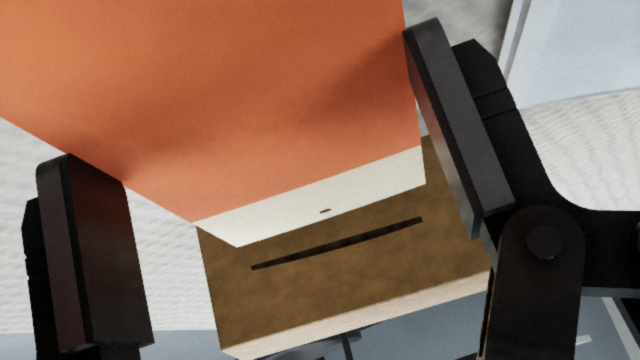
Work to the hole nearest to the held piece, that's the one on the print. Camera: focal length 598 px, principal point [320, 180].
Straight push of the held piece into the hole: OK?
Not yet. Swing the held piece's tail end 7° to the right and 3° further from the camera, pivoting on its leading end. Then push it straight in.

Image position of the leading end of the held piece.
[329, 216]

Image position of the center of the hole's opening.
[337, 244]

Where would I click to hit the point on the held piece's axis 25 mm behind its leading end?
[313, 196]

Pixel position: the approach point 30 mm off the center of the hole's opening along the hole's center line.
[331, 221]

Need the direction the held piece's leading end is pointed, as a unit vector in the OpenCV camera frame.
[0.21, 0.29, 0.93]

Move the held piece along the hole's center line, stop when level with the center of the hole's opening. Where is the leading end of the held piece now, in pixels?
[337, 245]

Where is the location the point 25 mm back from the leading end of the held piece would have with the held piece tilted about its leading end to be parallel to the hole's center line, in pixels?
[323, 189]

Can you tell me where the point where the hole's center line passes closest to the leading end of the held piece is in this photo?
[330, 215]
